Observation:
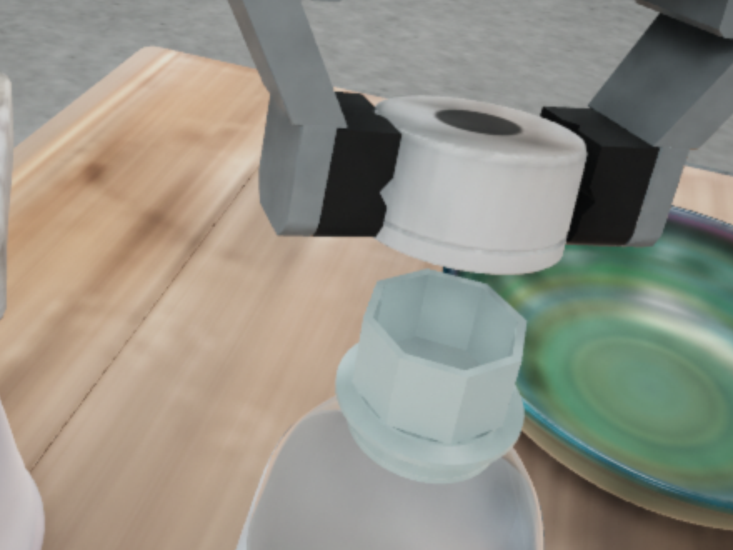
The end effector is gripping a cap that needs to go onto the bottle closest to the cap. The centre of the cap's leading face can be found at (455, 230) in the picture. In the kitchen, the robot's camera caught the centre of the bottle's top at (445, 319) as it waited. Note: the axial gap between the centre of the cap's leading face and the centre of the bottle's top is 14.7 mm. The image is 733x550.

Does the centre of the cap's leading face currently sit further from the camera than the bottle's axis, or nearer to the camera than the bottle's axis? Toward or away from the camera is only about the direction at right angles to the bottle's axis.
Further
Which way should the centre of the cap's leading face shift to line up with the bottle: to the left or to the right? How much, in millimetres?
Right, 1.5 mm
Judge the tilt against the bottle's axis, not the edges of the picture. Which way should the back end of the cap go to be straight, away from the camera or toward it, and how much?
Toward the camera, 12.0 degrees.
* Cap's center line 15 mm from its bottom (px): (474, 137)
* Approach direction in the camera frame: [-0.07, 0.87, 0.49]
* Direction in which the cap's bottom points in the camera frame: [-0.12, 0.95, 0.30]
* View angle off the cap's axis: 70.0°
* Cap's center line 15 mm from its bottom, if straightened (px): (474, 145)
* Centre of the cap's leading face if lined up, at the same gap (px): (463, 242)
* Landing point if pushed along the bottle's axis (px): (438, 306)
